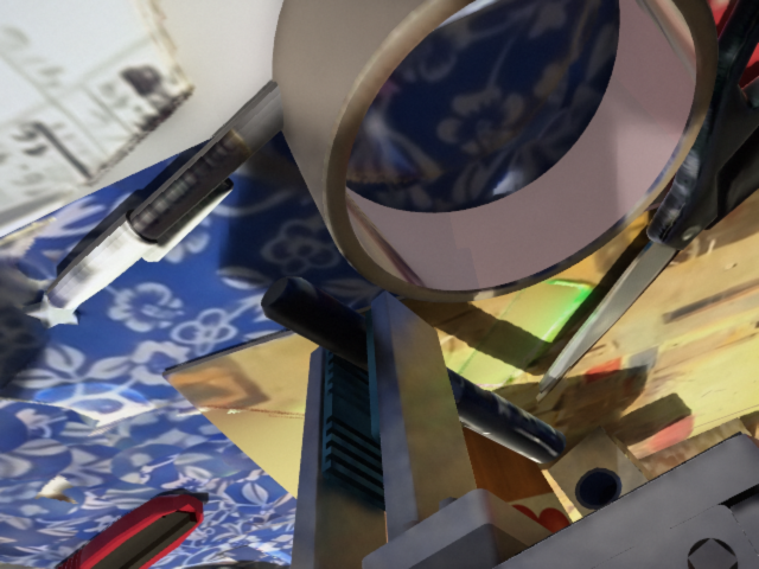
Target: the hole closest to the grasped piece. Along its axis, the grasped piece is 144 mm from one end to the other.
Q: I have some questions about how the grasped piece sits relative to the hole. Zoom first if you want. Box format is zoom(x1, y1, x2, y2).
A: zoom(460, 309, 720, 569)
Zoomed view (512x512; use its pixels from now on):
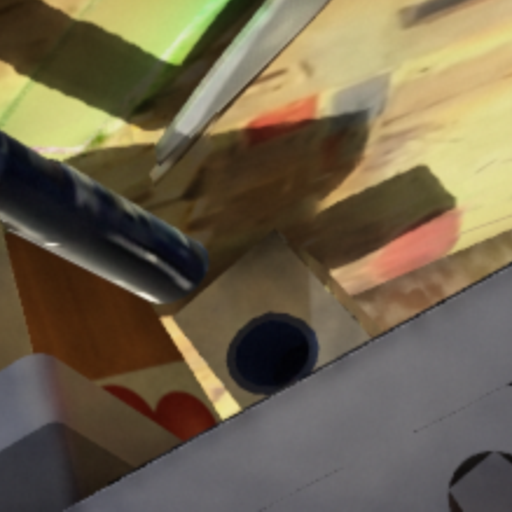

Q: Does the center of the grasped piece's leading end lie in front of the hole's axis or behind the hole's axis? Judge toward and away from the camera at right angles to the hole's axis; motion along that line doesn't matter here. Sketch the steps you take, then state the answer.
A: Leading end at [178, 273], hole at [271, 353]
Gap along the axis ≈ 85.6 mm
Pushed straight in, it lands at [308, 348]
Its miss has a component of 31.4 px toward the viewer
Scale that way ≈ 4.09 px/mm
Offset = 31.4 / 4.09 = 7.7 mm
So: in front

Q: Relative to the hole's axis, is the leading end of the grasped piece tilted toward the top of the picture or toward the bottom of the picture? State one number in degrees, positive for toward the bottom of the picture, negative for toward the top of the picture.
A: 0

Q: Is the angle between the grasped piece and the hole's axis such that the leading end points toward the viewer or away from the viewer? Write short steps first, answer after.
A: If it were straight, the grasped piece would be seen about 25° from end-on
It's seen about 32° from end-on
Its rear end leans 32 - 25 = 7° away from the viewer, so its leading end points toward the viewer
So: toward
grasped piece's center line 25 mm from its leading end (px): [114, 236]
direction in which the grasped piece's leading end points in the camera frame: [0.67, 0.45, 0.59]
